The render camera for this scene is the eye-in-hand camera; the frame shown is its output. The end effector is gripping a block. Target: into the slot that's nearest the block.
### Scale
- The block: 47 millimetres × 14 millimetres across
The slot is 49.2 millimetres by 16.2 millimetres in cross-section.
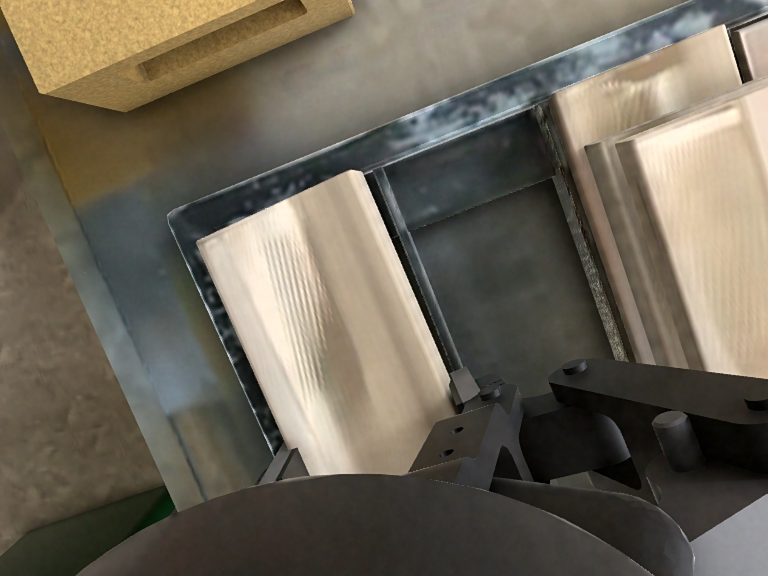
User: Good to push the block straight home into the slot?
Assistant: No. Swing the block's tail end 5° away from the viewer, pivoting on its leading end. Turn it 6° clockwise, as seen from its tail end. Move the block 1 mm to the right. Then guide it straight in.
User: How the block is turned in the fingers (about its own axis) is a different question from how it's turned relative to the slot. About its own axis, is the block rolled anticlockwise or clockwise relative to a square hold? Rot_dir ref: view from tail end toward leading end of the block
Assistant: anticlockwise
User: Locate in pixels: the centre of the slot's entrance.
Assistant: (215, 42)
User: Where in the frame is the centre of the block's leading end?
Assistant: (278, 206)
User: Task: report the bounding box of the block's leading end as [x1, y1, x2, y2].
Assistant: [193, 168, 363, 242]
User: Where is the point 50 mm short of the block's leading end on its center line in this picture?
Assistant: (352, 376)
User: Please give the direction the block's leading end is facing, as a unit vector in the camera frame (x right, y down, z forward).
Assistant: [-0.39, -0.92, -0.06]
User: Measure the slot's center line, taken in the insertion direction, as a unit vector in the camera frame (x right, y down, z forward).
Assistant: [-0.36, -0.92, -0.14]
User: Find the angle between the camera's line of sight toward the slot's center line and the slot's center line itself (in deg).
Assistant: 73°
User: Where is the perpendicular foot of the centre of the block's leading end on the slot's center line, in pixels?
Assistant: (281, 205)
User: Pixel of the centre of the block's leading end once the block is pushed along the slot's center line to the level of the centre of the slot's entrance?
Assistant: (212, 43)
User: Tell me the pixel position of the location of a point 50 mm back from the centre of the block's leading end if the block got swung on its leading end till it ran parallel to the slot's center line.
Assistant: (347, 374)
